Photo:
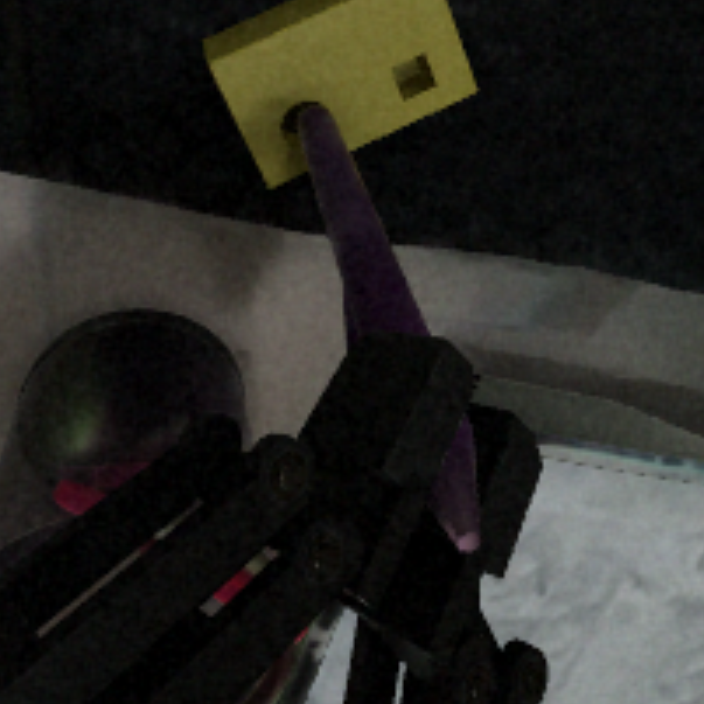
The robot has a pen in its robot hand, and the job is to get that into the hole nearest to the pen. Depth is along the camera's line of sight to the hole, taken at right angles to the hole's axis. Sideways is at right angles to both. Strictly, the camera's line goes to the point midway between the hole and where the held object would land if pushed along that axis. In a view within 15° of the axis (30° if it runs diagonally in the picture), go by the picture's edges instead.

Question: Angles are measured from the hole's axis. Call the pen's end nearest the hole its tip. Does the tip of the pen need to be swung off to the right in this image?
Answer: No.
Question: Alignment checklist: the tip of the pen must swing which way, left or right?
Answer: left
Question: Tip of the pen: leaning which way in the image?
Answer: Right
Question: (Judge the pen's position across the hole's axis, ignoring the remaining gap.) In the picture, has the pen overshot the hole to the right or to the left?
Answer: It has overshot to the right.
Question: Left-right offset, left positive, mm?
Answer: -2.7 mm
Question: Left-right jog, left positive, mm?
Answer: 2.7 mm
